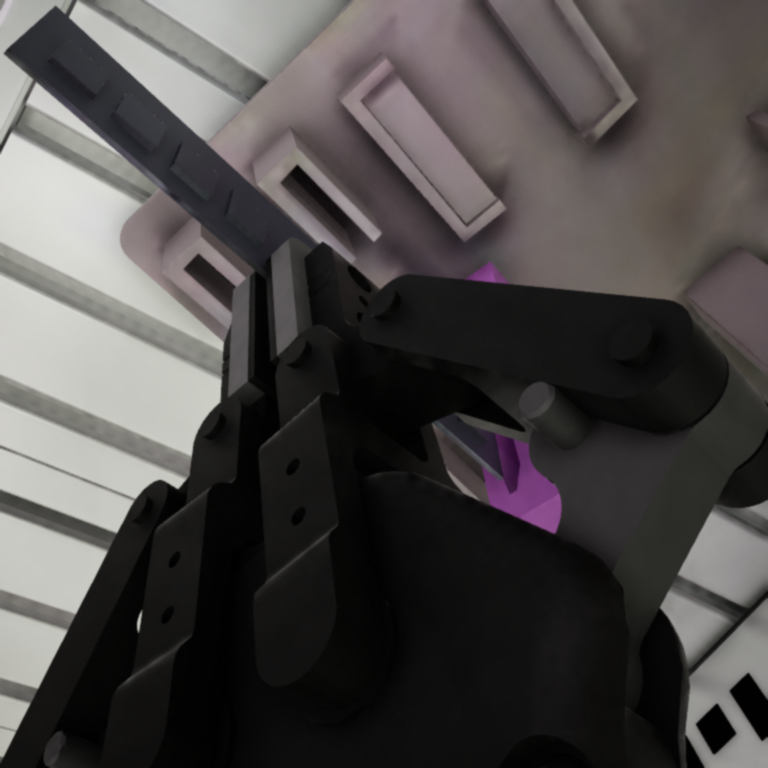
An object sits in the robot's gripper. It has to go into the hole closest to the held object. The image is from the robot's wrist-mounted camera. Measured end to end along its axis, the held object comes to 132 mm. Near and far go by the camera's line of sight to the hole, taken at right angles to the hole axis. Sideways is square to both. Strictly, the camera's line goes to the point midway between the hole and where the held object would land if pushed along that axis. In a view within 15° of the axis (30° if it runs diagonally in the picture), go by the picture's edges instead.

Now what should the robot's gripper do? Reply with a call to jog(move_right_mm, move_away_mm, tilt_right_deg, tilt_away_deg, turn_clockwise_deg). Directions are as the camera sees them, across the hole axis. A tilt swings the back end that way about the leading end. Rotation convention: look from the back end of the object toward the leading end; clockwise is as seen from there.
jog(0.6, -1.5, 3, -2, 0)
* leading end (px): (493, 439)
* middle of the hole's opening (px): (504, 447)
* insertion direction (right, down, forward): [0.63, 0.61, 0.48]
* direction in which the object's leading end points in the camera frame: [0.68, 0.59, 0.44]
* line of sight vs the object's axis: 56°
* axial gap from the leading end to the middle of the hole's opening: 2.8 mm
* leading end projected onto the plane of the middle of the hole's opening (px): (500, 446)
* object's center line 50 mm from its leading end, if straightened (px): (362, 306)
